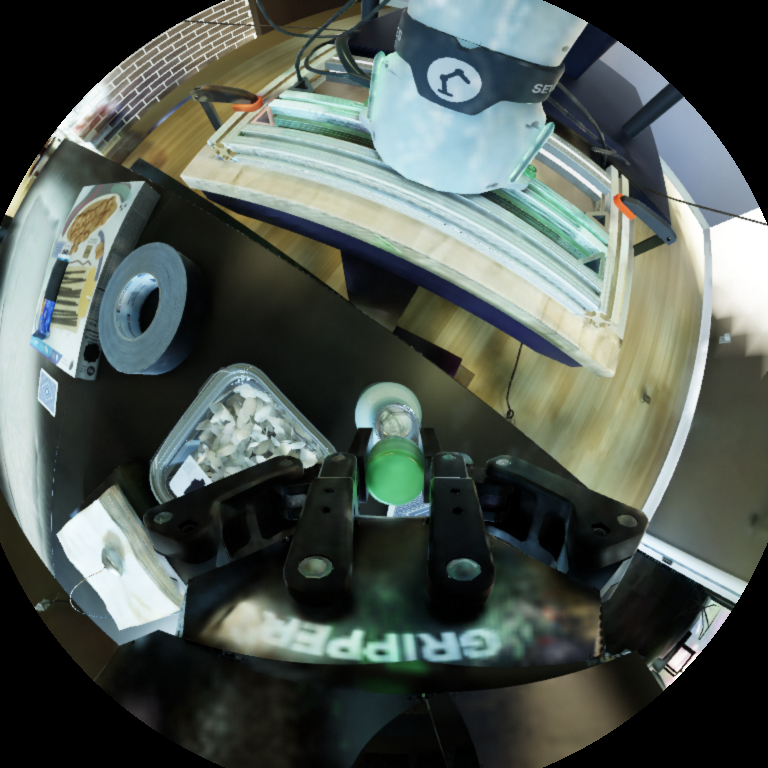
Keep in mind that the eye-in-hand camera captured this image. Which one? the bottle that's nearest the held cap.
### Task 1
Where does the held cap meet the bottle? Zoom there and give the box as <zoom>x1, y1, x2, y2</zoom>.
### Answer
<zoom>340, 400, 470, 530</zoom>
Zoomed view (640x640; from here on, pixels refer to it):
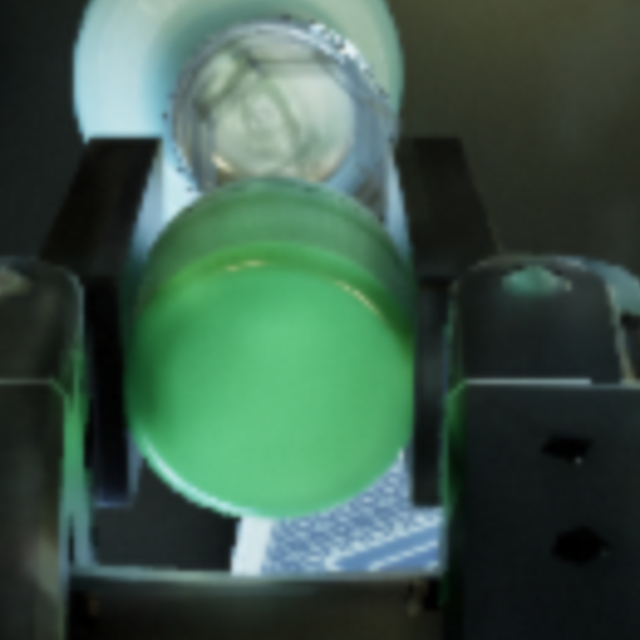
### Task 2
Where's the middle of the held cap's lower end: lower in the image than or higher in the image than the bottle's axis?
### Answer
lower
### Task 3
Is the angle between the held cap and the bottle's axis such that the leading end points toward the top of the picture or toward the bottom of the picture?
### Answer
up
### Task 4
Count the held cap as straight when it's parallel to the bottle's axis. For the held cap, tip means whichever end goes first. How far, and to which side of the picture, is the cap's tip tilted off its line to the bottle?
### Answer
7.0° to the right
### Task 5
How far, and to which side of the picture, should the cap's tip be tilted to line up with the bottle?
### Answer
7.0° to the left
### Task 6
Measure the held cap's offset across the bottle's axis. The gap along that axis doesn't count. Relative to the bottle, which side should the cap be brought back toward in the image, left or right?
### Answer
Right
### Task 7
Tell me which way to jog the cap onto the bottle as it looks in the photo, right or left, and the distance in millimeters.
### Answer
Right, 3.4 millimeters
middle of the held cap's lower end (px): [274, 306]
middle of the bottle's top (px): [301, 161]
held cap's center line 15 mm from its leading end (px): [272, 368]
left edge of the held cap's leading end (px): [136, 303]
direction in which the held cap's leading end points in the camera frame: [0.05, -0.08, 1.00]
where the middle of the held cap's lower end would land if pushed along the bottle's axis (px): [265, 285]
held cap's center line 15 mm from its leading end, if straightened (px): [294, 356]
